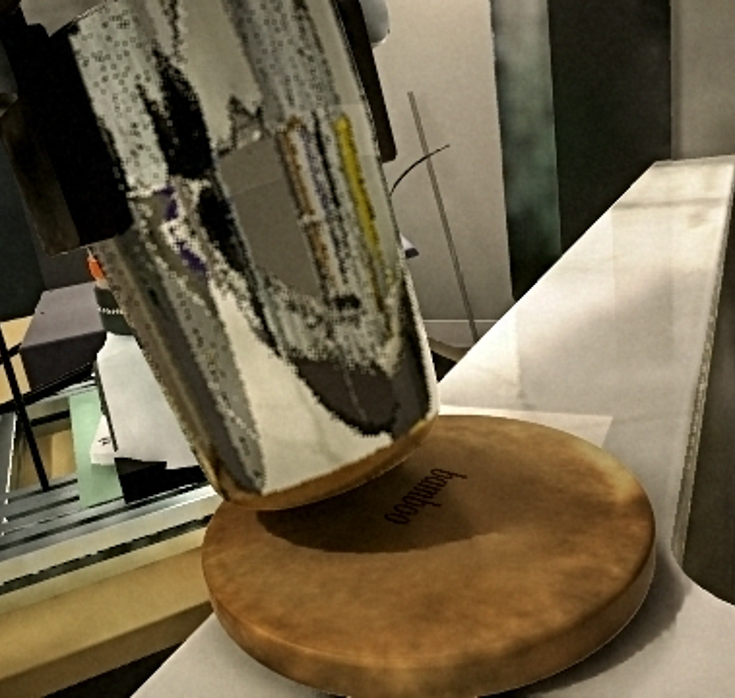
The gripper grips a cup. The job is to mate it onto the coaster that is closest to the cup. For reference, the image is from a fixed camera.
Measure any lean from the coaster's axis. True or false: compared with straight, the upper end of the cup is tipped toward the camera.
False

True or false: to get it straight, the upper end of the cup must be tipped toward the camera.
True

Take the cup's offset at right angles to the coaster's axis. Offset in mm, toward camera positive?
-6.5 mm
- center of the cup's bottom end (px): [335, 465]
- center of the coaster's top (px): [415, 500]
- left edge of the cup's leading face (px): [241, 499]
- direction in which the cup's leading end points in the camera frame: [0.36, 0.93, 0.13]
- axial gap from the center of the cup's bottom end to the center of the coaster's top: 8.3 mm
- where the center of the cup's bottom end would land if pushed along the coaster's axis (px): [341, 496]
